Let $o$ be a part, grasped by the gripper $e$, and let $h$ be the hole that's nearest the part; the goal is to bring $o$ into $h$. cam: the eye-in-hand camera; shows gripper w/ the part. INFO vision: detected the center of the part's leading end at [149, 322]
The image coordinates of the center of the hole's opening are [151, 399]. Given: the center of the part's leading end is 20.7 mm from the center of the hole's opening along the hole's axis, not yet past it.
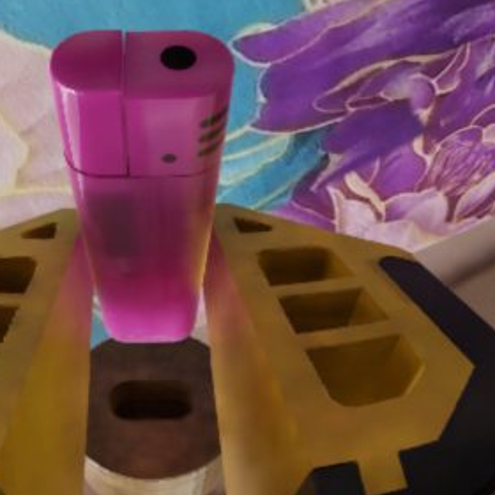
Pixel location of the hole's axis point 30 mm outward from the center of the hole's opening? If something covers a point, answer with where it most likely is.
[148, 337]
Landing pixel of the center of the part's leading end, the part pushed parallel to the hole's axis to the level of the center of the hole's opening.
[151, 365]
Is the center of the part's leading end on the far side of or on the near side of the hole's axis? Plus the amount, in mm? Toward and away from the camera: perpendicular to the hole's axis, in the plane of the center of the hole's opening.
Far side, 9.8 mm
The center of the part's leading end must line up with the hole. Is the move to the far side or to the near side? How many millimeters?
Near side, 9.8 mm
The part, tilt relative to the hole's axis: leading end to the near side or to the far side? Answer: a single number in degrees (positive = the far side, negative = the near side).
14
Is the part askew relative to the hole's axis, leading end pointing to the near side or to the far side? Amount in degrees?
Far side, 14 degrees
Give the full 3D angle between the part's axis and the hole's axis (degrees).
14 degrees
